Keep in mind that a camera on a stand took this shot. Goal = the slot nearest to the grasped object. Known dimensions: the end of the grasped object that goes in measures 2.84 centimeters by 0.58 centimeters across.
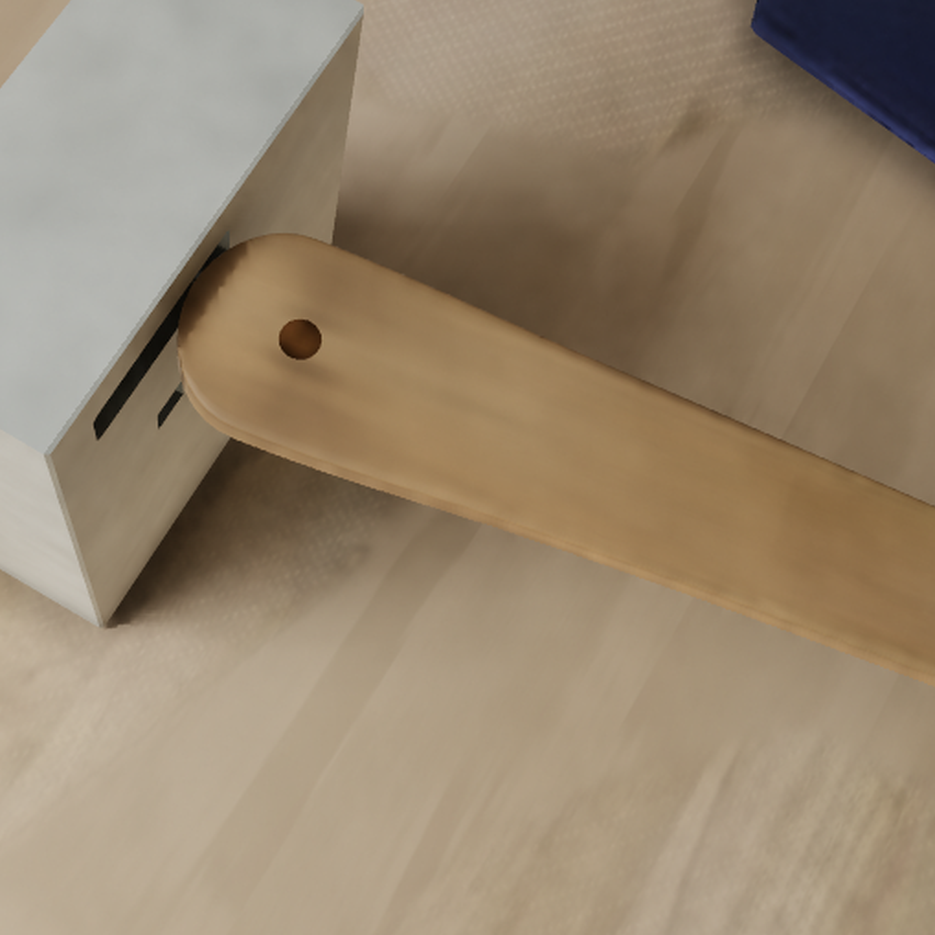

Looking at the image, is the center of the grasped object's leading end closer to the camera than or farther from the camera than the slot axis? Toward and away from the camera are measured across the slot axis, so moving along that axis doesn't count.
closer
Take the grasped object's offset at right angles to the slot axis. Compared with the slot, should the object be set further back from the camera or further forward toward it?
Further back
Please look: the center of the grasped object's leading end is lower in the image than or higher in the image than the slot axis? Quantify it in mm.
5.1 mm higher
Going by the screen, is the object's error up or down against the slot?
The error is up on the screen.
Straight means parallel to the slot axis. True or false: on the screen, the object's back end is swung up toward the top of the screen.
True
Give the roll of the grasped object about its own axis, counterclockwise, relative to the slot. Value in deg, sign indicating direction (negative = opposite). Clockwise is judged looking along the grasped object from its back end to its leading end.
1
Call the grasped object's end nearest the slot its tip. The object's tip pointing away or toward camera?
toward
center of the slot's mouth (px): (164, 334)
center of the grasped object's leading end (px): (187, 302)
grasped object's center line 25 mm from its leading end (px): (365, 373)
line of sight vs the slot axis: 78°
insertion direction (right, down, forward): [-0.86, -0.50, 0.03]
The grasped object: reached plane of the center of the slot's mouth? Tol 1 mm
yes
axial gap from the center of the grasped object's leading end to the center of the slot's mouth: 0.8 mm
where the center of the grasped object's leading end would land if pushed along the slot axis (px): (181, 299)
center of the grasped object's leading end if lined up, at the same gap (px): (169, 337)
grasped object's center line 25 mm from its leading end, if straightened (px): (351, 398)
